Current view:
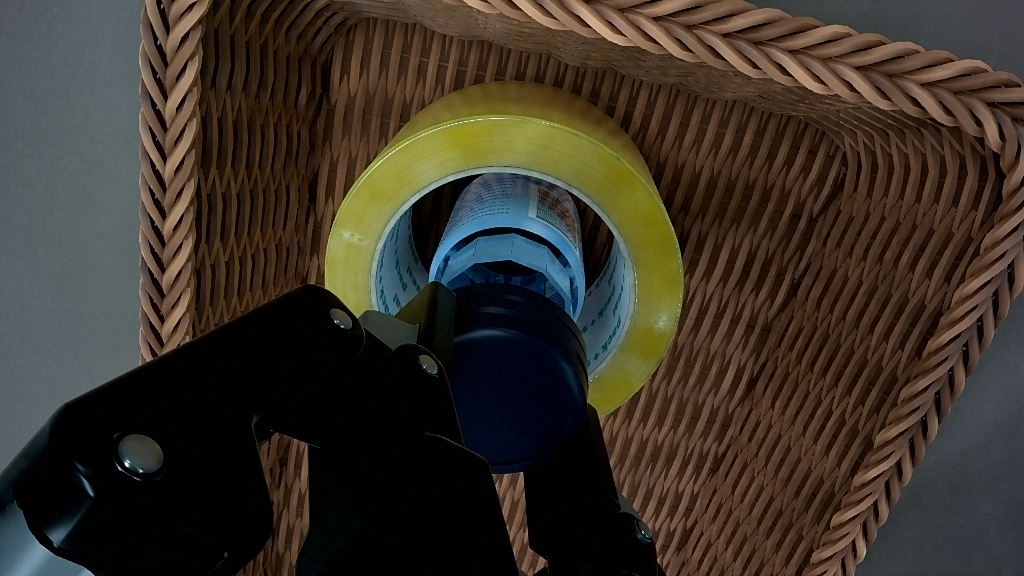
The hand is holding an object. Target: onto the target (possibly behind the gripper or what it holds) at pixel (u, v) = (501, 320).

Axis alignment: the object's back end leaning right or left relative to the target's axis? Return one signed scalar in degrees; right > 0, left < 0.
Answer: 0
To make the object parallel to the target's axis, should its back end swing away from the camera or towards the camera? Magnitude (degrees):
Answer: towards, 8°
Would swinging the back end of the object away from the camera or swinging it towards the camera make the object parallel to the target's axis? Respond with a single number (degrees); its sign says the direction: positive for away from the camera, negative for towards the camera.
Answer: -8
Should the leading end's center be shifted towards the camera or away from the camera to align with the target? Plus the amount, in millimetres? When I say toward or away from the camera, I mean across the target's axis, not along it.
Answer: 0 mm
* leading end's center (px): [497, 356]
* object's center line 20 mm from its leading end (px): [488, 410]
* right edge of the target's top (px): [572, 331]
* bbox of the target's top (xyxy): [430, 255, 572, 381]
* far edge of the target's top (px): [492, 381]
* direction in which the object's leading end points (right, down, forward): [0.08, -0.54, 0.84]
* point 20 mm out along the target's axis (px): [495, 357]
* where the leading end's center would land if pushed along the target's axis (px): [502, 321]
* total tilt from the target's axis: 8°
